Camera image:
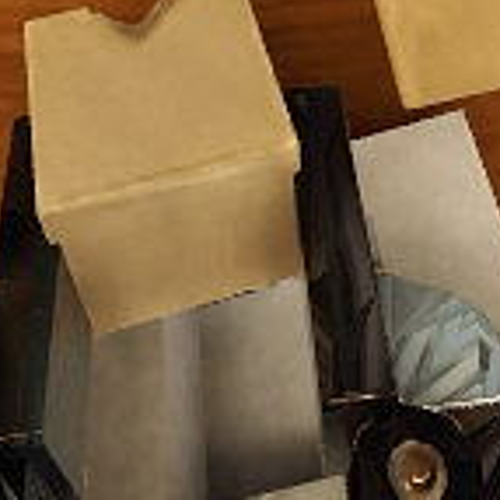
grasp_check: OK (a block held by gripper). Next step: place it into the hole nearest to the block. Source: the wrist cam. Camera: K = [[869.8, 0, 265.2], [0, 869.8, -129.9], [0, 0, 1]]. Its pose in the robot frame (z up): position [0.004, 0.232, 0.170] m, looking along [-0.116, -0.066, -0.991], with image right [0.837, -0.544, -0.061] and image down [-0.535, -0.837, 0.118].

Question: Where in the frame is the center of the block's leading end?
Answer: (179, 208)

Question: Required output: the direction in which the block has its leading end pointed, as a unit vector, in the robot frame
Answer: [-0.44, -0.73, -0.52]

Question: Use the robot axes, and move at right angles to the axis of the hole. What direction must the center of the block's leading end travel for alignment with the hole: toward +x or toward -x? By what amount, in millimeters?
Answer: +x, 5 mm

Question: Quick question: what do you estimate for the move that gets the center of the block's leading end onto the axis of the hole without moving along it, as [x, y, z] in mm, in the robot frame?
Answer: [4.8, -8.1, 10.4]

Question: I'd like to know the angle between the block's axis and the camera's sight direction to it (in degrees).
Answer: 32 degrees

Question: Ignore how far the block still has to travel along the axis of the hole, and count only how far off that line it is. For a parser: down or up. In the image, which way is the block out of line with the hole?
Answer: up

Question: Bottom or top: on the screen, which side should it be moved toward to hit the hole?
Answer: bottom

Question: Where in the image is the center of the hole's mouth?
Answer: (277, 345)

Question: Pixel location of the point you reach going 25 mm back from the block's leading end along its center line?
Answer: (155, 98)

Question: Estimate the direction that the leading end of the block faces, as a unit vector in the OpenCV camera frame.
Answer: [0.06, 0.79, 0.61]

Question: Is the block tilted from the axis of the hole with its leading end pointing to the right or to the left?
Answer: Left

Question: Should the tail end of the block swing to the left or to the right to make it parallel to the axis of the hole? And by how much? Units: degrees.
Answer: Left, 14 degrees

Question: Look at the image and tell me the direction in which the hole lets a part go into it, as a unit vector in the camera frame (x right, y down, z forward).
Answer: [0.29, 0.74, 0.61]

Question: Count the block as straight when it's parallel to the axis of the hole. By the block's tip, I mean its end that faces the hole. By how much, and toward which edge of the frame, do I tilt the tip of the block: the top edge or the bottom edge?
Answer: 2° toward the top edge

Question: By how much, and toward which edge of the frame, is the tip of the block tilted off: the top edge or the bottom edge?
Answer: 2° toward the bottom edge

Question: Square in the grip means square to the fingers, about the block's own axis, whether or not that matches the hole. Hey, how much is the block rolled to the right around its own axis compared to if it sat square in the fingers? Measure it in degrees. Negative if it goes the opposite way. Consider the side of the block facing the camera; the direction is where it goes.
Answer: +10

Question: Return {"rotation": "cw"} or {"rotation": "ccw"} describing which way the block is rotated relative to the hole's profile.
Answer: {"rotation": "ccw"}

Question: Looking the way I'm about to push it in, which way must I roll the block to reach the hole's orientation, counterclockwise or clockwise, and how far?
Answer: Clockwise, 8°.

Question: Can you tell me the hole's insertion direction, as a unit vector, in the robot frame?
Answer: [-0.22, -0.82, -0.54]

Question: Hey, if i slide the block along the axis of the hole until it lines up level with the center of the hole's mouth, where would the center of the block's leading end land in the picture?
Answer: (226, 274)

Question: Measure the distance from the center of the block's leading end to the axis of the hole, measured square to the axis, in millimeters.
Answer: 14 mm
